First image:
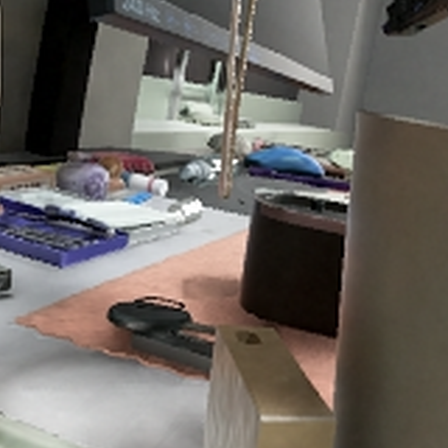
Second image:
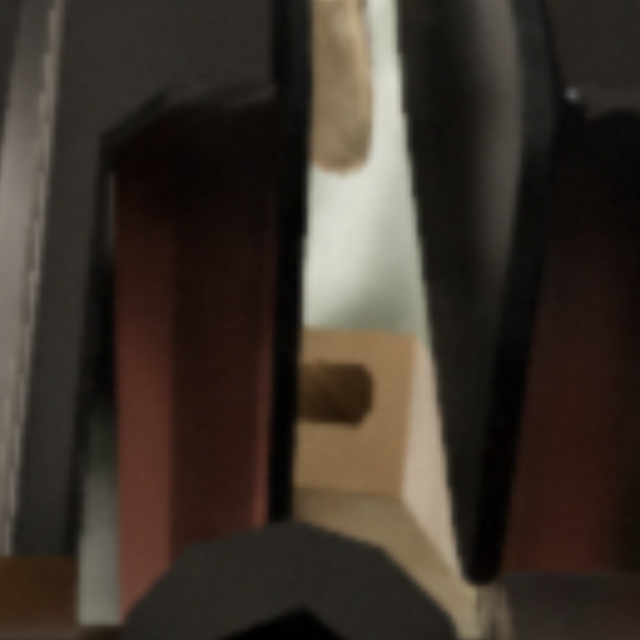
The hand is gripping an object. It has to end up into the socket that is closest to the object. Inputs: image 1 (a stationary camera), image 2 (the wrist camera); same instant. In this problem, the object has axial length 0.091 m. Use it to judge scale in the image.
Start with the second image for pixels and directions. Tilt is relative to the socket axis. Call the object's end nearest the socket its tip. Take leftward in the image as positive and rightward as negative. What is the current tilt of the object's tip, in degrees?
15°
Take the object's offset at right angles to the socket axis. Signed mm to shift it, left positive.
8.7 mm
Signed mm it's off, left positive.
-8.7 mm
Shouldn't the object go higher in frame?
No
